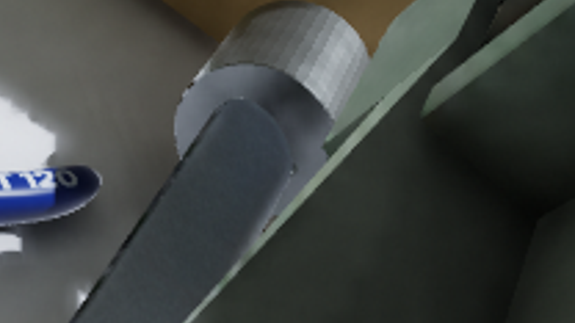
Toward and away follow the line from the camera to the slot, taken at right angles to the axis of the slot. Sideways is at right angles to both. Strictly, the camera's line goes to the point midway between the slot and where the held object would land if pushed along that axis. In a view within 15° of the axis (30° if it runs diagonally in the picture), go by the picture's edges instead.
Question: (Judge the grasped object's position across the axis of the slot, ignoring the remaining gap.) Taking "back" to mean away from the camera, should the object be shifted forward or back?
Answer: back
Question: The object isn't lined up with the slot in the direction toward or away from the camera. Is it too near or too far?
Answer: Too near
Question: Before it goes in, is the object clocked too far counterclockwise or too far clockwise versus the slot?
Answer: clockwise
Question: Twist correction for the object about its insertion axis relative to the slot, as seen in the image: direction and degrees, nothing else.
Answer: counterclockwise 10°
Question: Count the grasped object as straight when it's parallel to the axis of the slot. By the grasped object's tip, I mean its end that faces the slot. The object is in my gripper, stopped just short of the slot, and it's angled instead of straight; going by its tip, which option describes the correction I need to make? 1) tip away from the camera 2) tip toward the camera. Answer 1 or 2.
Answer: 1
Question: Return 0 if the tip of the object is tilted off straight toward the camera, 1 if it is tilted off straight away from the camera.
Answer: 0
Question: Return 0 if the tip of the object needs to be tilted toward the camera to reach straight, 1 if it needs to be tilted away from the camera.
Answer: 1
